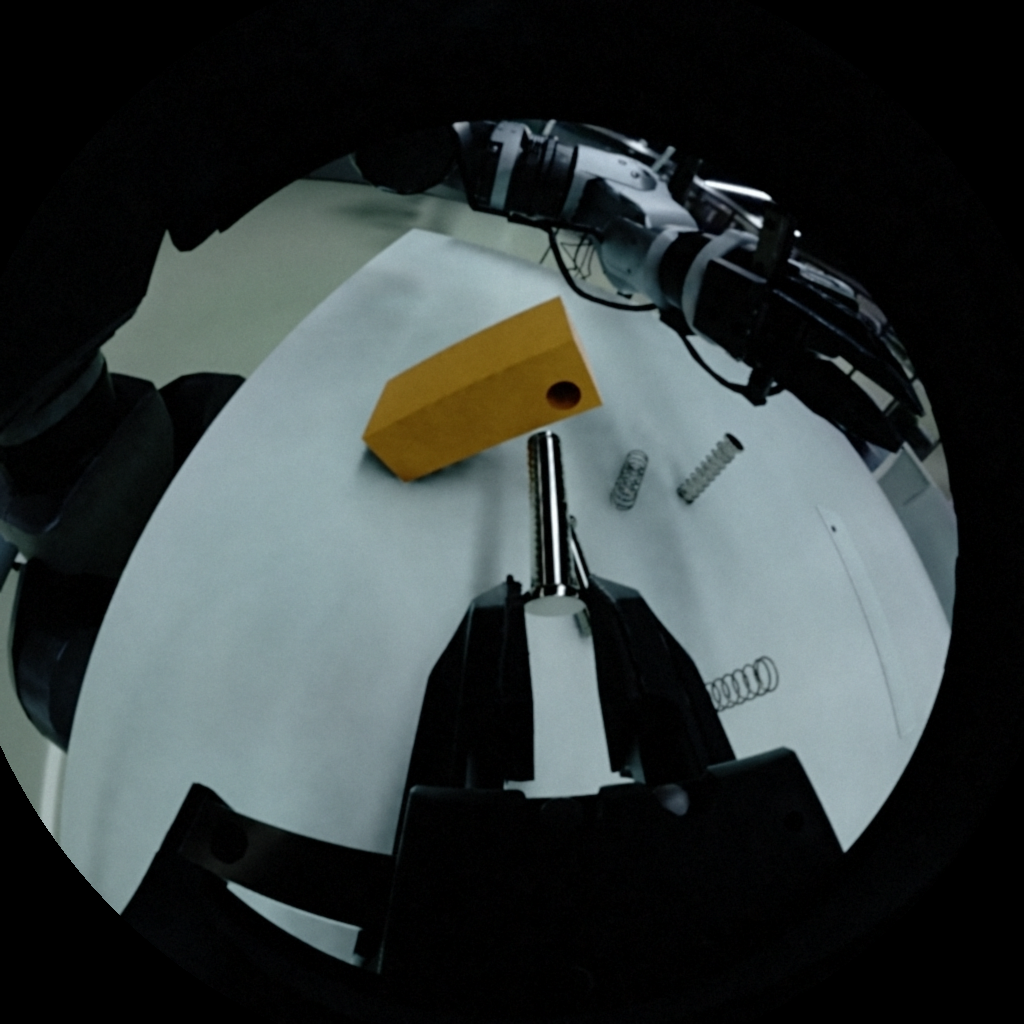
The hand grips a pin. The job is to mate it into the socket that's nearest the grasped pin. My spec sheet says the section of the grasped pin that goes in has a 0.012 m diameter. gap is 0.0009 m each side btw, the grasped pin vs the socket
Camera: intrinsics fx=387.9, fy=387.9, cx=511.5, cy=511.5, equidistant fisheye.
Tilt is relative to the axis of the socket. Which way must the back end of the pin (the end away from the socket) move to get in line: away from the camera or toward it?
Toward it

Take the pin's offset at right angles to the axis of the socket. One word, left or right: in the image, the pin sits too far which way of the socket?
left

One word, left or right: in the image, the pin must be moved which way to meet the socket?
right

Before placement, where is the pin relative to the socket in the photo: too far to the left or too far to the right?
It's too far to the left.
